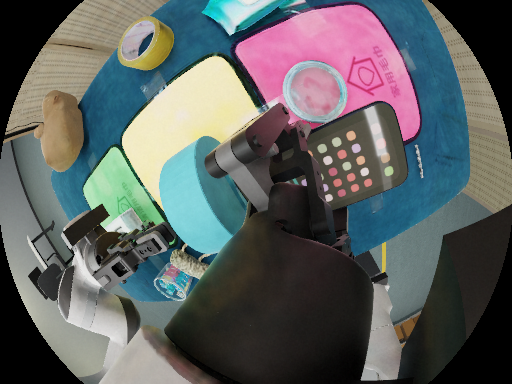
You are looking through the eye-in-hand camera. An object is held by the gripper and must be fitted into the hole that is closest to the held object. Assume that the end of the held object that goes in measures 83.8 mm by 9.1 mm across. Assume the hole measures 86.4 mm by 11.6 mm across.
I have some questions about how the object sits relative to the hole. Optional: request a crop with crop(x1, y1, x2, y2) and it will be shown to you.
crop(150, 30, 420, 300)
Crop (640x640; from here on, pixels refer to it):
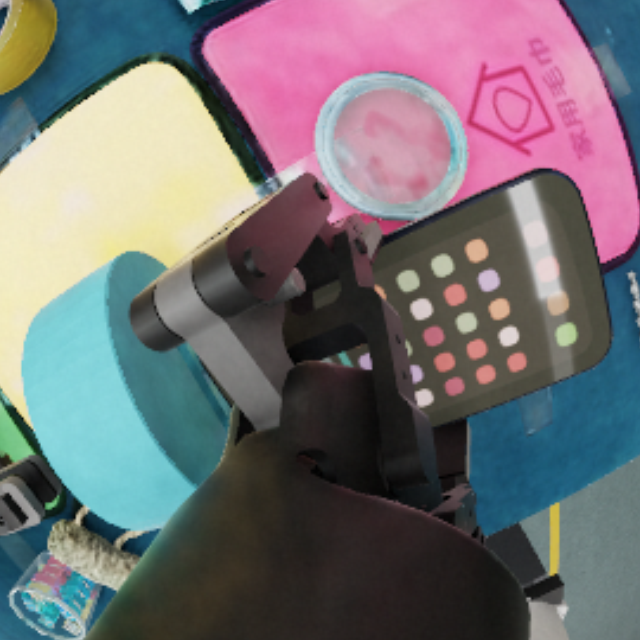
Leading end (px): (237, 410)
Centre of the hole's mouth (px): (195, 370)
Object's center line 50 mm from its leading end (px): (329, 373)
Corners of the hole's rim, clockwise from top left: (147, 296), (155, 291), (237, 434), (235, 446)
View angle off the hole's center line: 69°
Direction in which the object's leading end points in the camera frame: [-0.80, 0.35, 0.49]
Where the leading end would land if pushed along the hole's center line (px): (215, 419)

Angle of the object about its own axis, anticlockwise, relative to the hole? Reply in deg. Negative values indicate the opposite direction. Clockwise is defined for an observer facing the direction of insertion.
1

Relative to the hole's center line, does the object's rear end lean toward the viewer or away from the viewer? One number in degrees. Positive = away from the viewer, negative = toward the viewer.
-15

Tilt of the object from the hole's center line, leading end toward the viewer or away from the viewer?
Away

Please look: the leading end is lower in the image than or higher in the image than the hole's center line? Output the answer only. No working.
Lower
